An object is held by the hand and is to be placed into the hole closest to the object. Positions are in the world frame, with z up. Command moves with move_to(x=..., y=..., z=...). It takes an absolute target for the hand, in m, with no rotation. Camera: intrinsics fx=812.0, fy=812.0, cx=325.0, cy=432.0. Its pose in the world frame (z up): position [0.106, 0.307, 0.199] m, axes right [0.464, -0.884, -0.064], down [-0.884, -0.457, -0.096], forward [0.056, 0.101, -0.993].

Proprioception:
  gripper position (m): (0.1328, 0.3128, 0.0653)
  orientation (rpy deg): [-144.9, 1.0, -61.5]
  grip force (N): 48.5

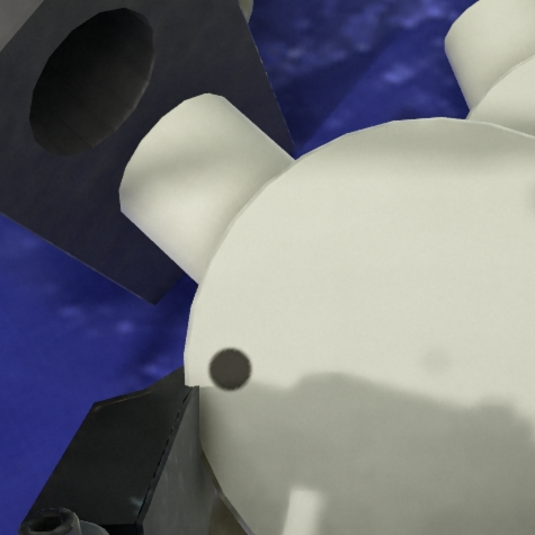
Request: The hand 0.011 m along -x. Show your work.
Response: Now at (0.1328, 0.3128, 0.0653)
Move by (-0.0110, 0.0000, 0.0000)
x: 0.1328 - 0.0110 = 0.1218
y: 0.3128 + 0.0000 = 0.3128
z: 0.0653 + 0.0000 = 0.0653
Answer: move_to(x=0.1218, y=0.3128, z=0.0653)
